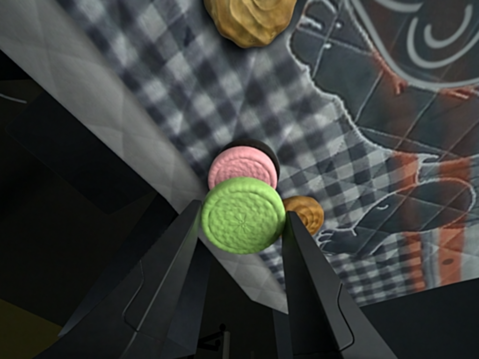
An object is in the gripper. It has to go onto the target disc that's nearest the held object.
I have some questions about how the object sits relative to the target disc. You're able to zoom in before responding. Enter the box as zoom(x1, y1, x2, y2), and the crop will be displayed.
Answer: zoom(160, 80, 320, 240)
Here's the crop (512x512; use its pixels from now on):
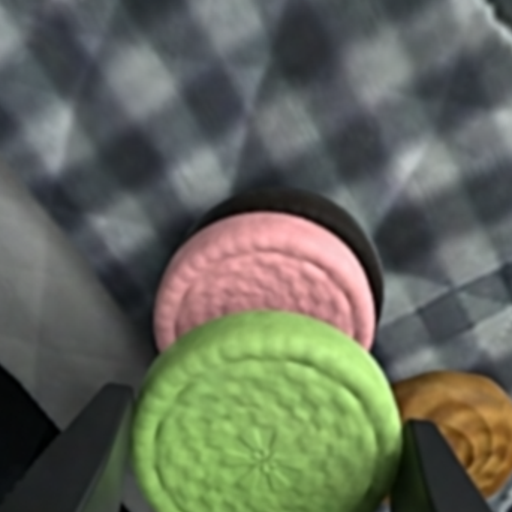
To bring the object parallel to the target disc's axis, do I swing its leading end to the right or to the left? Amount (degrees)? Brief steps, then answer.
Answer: Leading end at (264, 422)
10 mm back along its center line: (264, 460)
If it were straight, that would be at (264, 466)
The difference has a component of 0.0 px to the right
At about 6.72 px/mm, that's 0.0 / 6.72 = 0.0 mm
Its rear end leans asin(0.0 / 10) = 0° that way
=> 0°
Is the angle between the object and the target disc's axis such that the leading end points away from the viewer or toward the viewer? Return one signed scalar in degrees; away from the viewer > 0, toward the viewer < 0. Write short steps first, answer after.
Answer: Leading end at (264, 422)
10 mm back along its center line: (264, 460)
If it were straight, that would be at (264, 466)
The difference has a component of 5.6 px toward the viewer
At about 4.99 px/mm, that's 5.6 / 4.99 = 1.1 mm
Its rear end leans asin(1.1 / 10) = 6° that way, so its leading end points away from the viewer
=> 6
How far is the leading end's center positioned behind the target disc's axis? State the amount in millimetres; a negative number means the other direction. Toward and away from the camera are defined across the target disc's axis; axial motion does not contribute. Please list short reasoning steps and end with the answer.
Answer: Leading end at (264, 422), target disc at (263, 336)
Gap along the axis ≈ 13.4 mm
Pushed straight on, it lands at (264, 374)
Its miss has a component of 38.0 px away from the viewer
Scale that way ≈ 4.64 px/mm
Offset = 38.0 / 4.64 = 8.2 mm
=> 8.2
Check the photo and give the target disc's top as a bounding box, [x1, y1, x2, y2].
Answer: [155, 235, 372, 421]
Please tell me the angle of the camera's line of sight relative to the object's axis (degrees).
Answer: 34
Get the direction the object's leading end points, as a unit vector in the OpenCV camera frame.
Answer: [0.02, -0.40, 0.91]
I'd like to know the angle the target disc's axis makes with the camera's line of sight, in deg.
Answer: 32
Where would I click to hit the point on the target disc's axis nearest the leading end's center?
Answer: (262, 382)
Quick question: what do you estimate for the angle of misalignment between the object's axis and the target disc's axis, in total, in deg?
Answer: 6
